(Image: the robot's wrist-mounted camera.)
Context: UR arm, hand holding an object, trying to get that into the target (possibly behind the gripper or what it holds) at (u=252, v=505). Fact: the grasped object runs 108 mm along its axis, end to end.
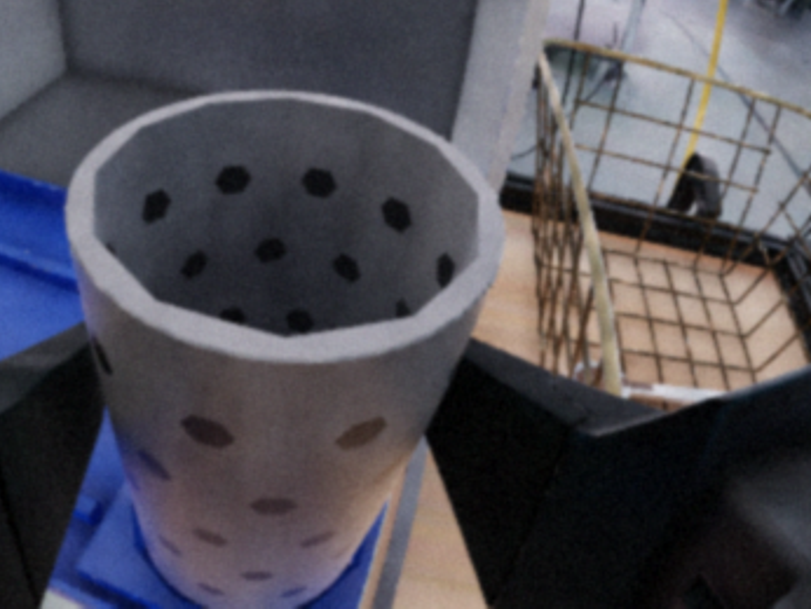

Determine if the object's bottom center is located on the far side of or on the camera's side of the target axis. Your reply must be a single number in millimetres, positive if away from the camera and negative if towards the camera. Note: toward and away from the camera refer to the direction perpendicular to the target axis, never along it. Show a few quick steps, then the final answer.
Bottom at (251, 515), target at (252, 505)
Gap along the axis ≈ 2.6 mm
Pushed straight in, it lands at (251, 518)
Its miss has a component of 13.6 px towards the camera
Scale that way ≈ 3.23 px/mm
Offset = 13.6 / 3.23 = 4.2 mm
Final answer: -4.2
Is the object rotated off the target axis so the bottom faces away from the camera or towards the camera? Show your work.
If it were straight, the object would be seen about 21° from end-on
It's seen about 22° from end-on
Its top leans 22 - 21 = 1° away from the camera, so its bottom points towards the camera
Final answer: towards
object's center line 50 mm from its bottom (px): (263, 423)
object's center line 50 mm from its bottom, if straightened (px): (260, 429)
